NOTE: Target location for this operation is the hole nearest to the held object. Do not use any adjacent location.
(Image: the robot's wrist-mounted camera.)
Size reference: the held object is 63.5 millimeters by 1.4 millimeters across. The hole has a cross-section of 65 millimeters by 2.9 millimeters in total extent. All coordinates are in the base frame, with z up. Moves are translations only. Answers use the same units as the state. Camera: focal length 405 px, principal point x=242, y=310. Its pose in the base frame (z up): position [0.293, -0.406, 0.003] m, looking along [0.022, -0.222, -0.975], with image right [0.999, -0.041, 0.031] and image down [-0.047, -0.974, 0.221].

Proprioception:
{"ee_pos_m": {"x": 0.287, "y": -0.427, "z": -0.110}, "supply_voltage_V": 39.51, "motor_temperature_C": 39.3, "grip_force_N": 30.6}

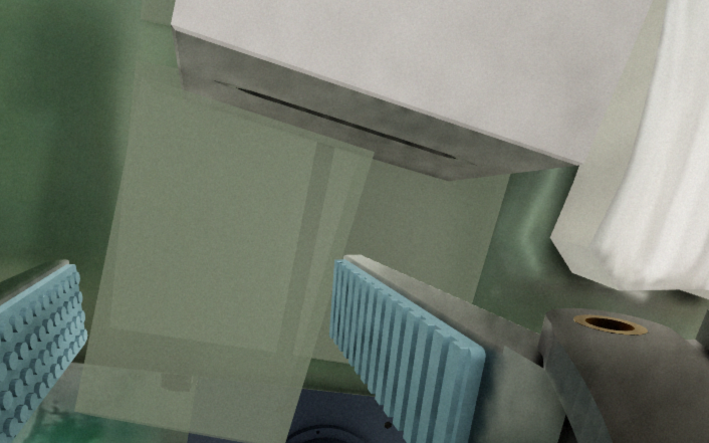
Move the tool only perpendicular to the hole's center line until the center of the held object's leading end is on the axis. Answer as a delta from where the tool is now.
{"x": 0.022, "y": -0.007, "z": -0.003}
